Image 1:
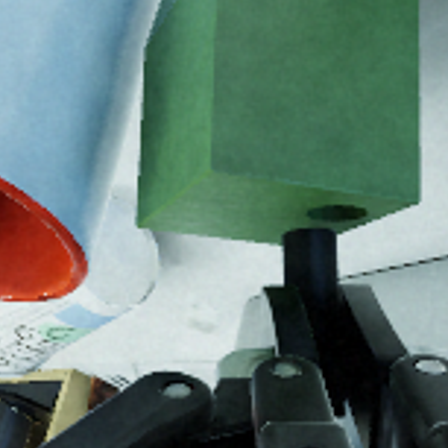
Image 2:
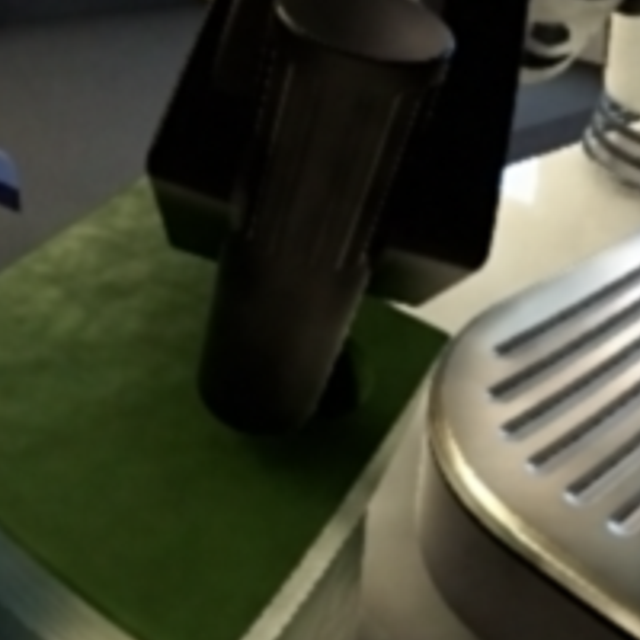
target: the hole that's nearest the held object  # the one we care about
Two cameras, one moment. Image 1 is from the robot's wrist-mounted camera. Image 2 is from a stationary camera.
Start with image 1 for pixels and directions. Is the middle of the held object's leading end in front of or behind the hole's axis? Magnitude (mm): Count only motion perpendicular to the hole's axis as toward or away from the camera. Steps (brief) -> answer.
Image 1: leading end at (308, 234), hole at (336, 213)
Image 2: leading end at (257, 385), hole at (312, 369)
Let g be the gap along the axis, d the offset away from image 1's camera, and s the offset to the right in image 1
s ≈ -6.1 mm
In image 1 it looks 4.6 mm out along the axis: 0.96 g + 0.26 d = 4.6
In image 2 it looks -3.2 mm out along the axis: 0.62 g - 0.77 d + 0.16 s = -3.2
Solving: g = 3.3 mm, d = 5.5 mm
Answer: behind, 5.5 mm
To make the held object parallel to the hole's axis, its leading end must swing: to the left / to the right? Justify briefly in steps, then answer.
Leading end at (308, 234)
20 mm back along its center line: (312, 319)
If it were straight, that would be at (307, 319)
The difference has a component of 4.9 px to the right
At about 4.47 px/mm, that's 4.9 / 4.47 = 1.1 mm
Its back end leans asin(1.1 / 20) = 3° that way, so its leading end points to the left
Answer: right
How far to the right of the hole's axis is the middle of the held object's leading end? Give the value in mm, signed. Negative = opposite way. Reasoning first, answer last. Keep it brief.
Leading end at (308, 234), hole at (336, 213)
Gap along the axis ≈ 3.3 mm
Pushed straight in, it lands at (309, 220)
Its miss has a component of 27.4 px to the left
Scale that way ≈ 4.48 px/mm
Offset = 27.4 / 4.48 = 6.1 mm
Answer: -6.1
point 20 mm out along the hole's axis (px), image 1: (335, 302)
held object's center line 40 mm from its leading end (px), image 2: (358, 41)
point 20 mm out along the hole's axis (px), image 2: (348, 240)
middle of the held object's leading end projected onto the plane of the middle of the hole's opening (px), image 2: (254, 402)
